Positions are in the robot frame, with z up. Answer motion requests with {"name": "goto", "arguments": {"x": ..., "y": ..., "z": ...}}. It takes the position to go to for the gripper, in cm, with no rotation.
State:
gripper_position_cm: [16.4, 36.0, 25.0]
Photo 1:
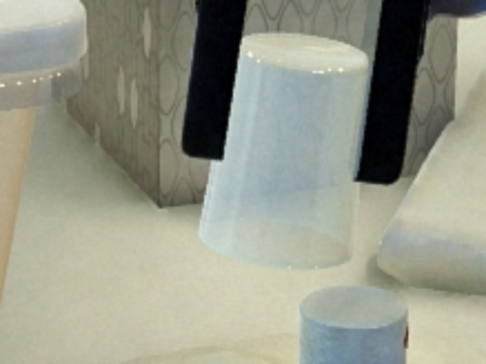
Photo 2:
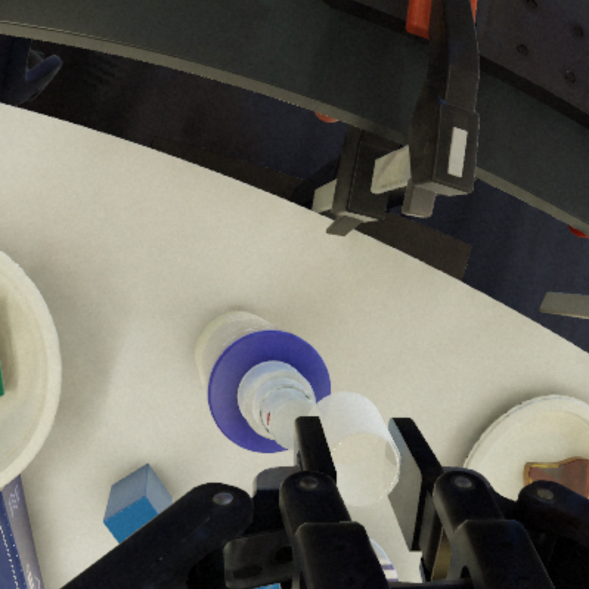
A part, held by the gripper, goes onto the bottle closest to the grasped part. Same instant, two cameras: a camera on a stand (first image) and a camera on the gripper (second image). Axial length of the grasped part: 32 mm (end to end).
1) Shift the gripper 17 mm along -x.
{"name": "goto", "arguments": {"x": 14.7, "y": 36.0, "z": 25.0}}
